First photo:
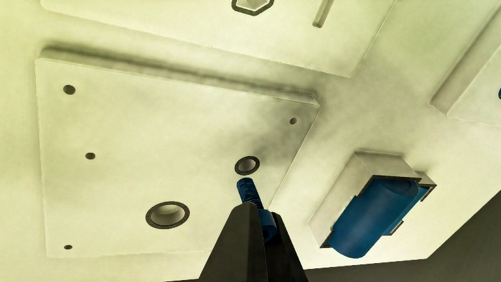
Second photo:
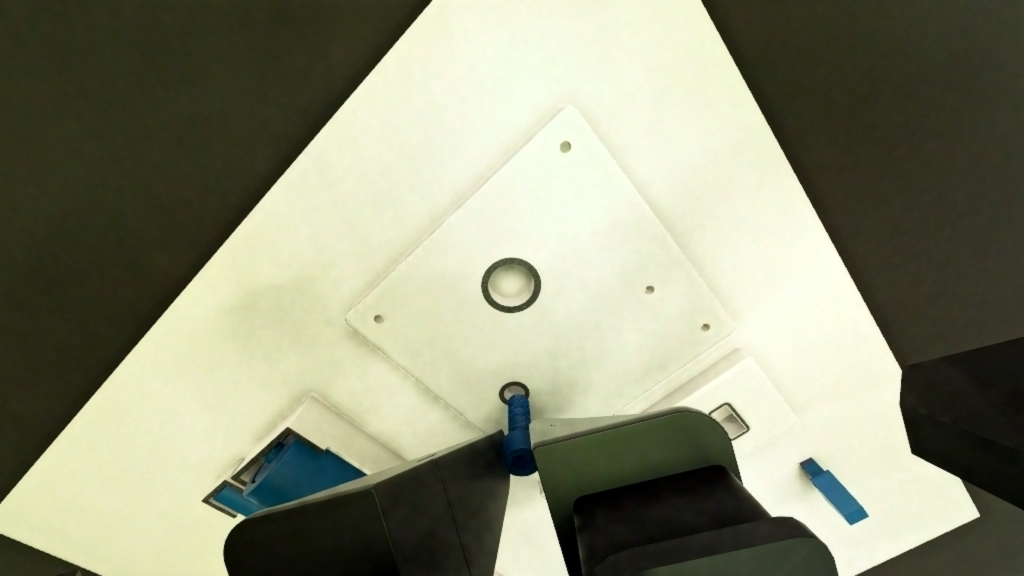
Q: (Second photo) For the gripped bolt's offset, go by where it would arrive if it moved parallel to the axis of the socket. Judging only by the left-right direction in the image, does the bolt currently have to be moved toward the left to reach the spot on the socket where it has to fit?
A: Yes
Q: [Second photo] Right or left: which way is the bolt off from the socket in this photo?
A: It's off to the right.
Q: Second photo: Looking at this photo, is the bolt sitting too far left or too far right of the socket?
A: It's sitting too far right.
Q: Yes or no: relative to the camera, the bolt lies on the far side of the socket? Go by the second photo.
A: No
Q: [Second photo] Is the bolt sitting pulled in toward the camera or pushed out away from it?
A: Pulled in toward the camera, 3.8 mm.
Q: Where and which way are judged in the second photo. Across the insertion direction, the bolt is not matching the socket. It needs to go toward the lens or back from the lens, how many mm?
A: Back from the lens, 3.8 mm.
